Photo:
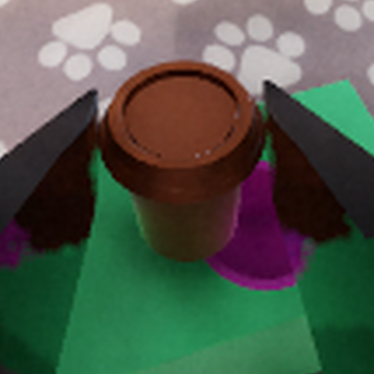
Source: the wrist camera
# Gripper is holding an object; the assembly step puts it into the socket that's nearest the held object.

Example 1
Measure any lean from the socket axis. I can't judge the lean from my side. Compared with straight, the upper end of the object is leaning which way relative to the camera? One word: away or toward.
away

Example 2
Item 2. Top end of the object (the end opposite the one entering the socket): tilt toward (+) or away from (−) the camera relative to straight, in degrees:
-6°

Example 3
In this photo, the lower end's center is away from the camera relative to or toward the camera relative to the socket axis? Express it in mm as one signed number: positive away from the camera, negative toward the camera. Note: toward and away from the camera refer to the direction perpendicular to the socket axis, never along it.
-2

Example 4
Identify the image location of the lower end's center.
(188, 221)

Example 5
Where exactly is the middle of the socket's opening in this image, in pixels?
(261, 220)

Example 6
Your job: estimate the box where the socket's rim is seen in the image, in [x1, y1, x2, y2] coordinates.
[202, 169, 321, 279]

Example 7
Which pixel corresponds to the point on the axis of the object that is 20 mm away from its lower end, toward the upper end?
(183, 155)

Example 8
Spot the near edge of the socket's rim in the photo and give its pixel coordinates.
(264, 279)

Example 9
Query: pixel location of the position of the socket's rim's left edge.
(202, 219)

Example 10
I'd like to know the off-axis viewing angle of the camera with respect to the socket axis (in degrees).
30

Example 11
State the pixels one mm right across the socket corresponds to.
4.9

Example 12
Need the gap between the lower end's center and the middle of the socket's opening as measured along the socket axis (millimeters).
3

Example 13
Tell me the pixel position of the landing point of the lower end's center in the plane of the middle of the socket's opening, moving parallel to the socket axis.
(188, 227)
